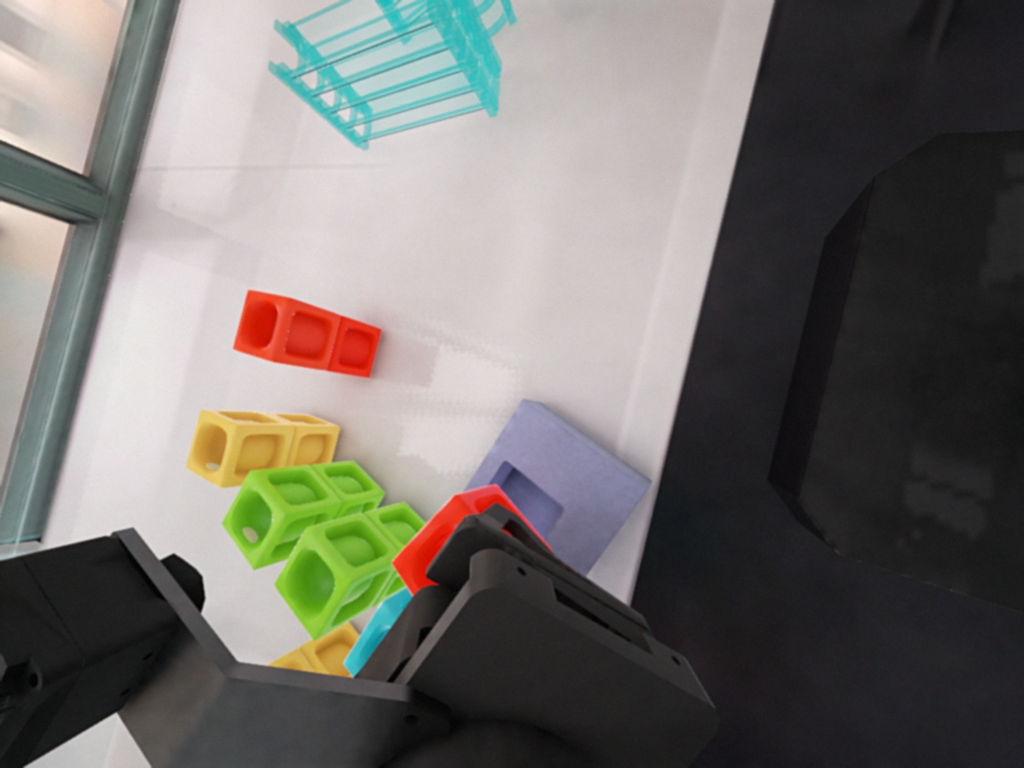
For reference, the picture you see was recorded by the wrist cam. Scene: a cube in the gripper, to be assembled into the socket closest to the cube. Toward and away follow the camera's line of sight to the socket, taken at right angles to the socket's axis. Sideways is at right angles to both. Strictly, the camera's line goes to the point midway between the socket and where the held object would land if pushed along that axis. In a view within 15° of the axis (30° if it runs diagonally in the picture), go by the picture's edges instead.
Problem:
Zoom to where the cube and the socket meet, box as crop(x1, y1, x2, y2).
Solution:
crop(430, 380, 690, 640)
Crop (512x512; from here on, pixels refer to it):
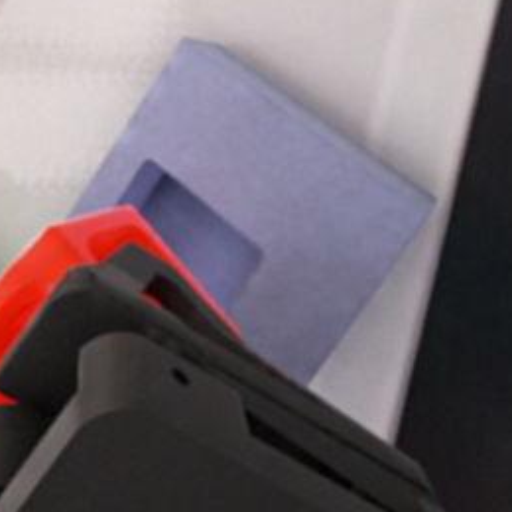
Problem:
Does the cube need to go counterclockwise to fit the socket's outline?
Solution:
Yes
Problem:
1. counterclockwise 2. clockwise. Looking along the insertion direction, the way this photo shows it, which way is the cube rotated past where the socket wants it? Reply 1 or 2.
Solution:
2
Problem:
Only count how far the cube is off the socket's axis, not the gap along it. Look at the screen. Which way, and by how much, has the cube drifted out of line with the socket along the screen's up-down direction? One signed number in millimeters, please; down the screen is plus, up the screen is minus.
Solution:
+9.6 mm
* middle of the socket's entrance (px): (163, 263)
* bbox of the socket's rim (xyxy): [71, 155, 266, 376]
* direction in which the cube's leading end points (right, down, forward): [0.35, 0.13, 0.93]
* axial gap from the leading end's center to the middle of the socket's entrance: 34.9 mm
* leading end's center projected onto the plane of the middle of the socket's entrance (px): (178, 293)
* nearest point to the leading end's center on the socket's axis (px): (112, 289)
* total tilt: 3°
